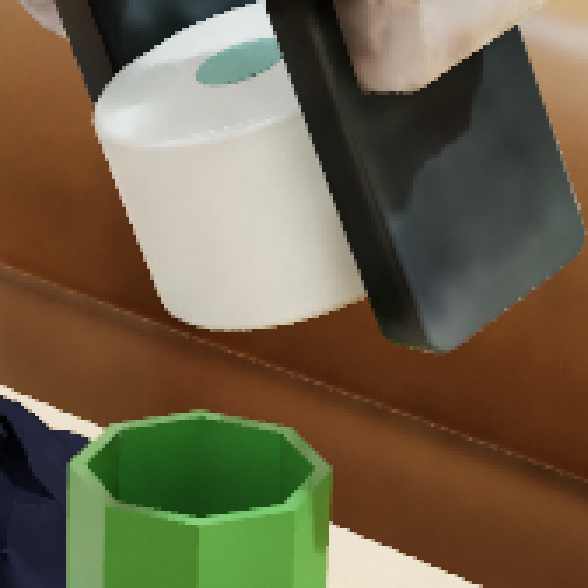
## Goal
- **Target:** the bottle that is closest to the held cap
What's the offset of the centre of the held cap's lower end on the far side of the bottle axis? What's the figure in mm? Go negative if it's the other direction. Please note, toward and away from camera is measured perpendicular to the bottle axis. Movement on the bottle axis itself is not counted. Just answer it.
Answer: 10.5
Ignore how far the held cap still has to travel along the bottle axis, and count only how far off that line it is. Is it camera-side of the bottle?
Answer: No.
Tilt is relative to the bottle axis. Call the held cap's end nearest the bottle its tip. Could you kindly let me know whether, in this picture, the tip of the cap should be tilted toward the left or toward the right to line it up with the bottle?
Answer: The tip should be tilted toward the left.
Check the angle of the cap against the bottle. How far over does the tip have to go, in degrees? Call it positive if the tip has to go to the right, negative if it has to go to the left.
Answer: -20°
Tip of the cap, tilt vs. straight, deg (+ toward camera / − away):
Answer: -4°
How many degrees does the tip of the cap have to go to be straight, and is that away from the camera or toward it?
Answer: 4°, toward the camera
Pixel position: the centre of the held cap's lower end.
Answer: x=310, y=250
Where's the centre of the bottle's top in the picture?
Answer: x=200, y=466
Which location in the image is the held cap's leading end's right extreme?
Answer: x=460, y=206
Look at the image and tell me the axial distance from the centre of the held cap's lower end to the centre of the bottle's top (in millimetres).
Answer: 18.0 mm
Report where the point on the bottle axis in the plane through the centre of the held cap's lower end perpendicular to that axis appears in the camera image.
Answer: x=205, y=290
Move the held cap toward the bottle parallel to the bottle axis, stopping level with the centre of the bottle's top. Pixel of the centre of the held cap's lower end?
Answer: x=303, y=421
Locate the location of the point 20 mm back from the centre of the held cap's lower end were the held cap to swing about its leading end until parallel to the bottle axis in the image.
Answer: x=317, y=53
